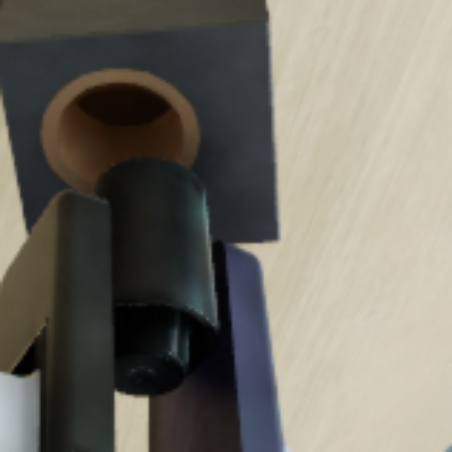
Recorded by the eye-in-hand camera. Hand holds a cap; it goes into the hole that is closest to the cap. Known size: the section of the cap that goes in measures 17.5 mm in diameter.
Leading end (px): (149,193)
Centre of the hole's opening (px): (120,137)
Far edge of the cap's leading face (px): (146,228)
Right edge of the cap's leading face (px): (205,196)
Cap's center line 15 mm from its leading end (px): (145,287)
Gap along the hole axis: 6 mm
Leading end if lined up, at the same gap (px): (118,160)
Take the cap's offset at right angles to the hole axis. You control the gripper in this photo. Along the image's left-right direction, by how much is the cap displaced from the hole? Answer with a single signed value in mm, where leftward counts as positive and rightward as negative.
-4 mm
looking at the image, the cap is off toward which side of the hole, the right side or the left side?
the right side
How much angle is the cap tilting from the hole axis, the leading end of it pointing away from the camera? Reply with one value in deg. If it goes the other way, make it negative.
-13
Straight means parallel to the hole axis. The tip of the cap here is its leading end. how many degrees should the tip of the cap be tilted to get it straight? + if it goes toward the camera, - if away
-13°
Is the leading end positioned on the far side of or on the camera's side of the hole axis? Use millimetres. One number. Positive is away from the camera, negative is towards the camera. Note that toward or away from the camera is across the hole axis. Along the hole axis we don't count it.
5
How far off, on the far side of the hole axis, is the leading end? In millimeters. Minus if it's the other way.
5
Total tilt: 13°
